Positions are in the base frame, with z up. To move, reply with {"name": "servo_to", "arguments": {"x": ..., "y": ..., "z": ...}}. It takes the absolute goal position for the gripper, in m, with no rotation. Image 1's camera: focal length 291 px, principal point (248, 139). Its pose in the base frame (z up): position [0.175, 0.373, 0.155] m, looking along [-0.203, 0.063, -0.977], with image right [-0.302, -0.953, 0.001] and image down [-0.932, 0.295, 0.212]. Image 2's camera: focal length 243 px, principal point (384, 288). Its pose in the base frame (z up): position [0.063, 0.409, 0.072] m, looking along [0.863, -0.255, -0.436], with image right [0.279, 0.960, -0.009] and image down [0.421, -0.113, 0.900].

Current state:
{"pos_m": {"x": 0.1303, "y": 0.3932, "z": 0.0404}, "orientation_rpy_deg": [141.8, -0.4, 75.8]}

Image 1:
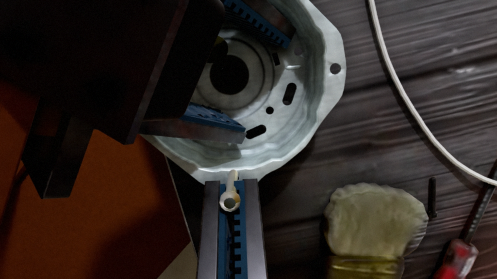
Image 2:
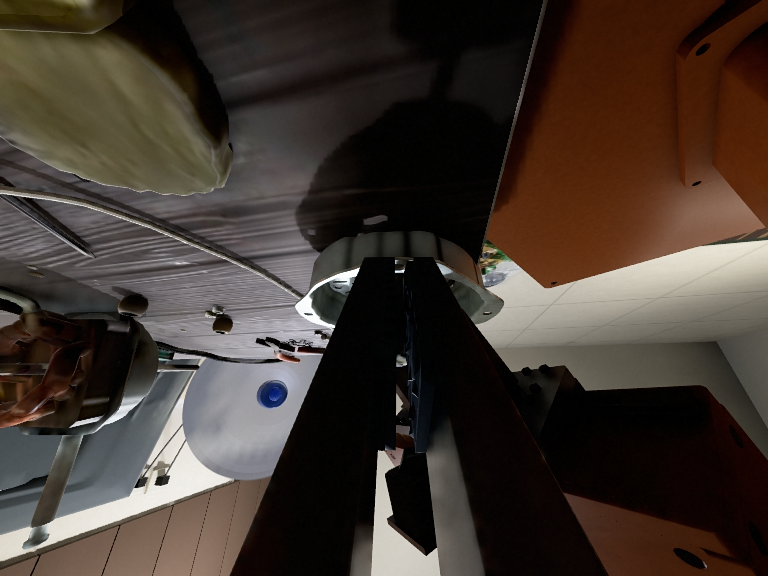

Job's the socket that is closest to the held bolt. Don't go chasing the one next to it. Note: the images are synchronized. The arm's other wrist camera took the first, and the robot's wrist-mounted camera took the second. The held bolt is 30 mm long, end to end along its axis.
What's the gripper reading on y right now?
0.3932
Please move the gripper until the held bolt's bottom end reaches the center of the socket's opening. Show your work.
Now at {"x": 0.1303, "y": 0.3932, "z": 0.0404}
Move by {"x": -0.0030, "y": 0.0009, "z": -0.0020}
x: 0.1303 - 0.0030 = 0.1273
y: 0.3932 + 0.0009 = 0.3941
z: 0.0404 - 0.0020 = 0.0384
Answer: {"name": "servo_to", "arguments": {"x": 0.1273, "y": 0.3941, "z": 0.0384}}
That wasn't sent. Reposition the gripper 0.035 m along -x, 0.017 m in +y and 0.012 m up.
{"name": "servo_to", "arguments": {"x": 0.0953, "y": 0.4102, "z": 0.0524}}
